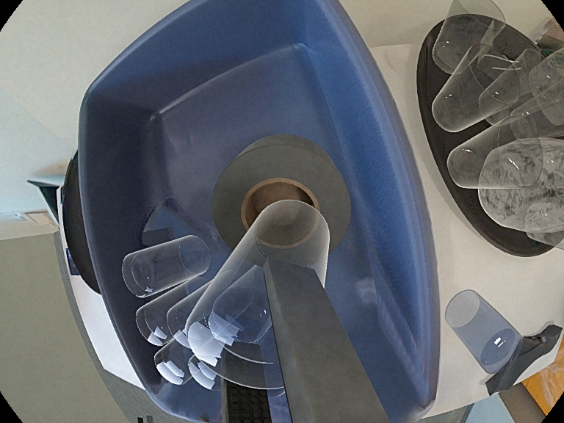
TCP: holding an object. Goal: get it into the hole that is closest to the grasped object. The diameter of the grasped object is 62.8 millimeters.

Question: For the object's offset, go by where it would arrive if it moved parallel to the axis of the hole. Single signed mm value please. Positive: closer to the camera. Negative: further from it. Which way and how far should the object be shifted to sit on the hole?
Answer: 6.3
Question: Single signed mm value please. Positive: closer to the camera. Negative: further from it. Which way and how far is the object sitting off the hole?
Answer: -6.3
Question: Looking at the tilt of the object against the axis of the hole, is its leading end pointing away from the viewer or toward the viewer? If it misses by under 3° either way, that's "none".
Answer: Away
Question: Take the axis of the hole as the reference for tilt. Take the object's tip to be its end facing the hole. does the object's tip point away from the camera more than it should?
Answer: yes
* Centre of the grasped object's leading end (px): (291, 236)
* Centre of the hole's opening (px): (280, 216)
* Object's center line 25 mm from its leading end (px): (286, 249)
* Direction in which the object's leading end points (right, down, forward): [0.19, -0.30, 0.93]
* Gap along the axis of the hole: 21.3 mm
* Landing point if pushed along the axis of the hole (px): (291, 223)
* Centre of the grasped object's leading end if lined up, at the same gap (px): (278, 228)
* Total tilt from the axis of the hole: 11°
